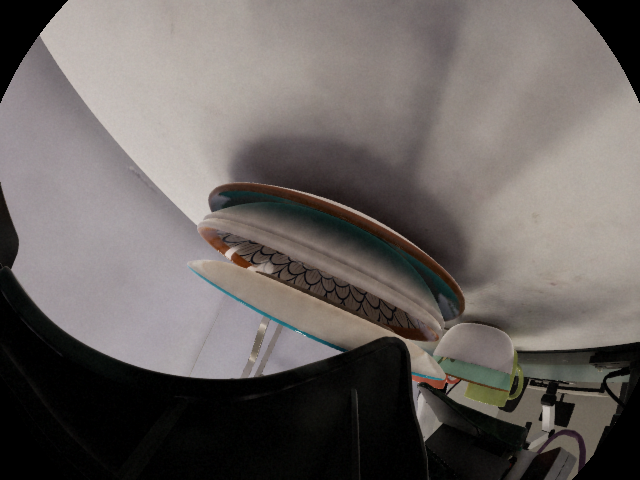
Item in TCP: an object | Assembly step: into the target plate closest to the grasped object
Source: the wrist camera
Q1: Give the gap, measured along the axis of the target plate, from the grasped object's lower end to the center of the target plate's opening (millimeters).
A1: 4.1 mm
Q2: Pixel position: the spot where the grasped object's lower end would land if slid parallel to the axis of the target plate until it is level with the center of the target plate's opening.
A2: [325, 300]
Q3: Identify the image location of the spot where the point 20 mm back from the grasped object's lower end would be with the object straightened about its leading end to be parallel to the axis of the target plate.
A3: [312, 328]
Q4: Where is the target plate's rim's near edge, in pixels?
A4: [318, 269]
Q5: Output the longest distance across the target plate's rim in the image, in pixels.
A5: 257 px
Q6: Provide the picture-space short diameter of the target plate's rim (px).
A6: 34 px
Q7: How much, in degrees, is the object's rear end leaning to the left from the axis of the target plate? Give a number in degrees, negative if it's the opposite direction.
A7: -1
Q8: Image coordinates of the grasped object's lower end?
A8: [323, 305]
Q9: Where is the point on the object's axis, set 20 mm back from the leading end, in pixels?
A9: [312, 328]
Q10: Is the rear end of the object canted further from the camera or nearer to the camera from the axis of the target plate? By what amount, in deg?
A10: 0°
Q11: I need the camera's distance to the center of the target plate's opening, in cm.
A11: 19.2 cm
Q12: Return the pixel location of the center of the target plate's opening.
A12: [313, 295]
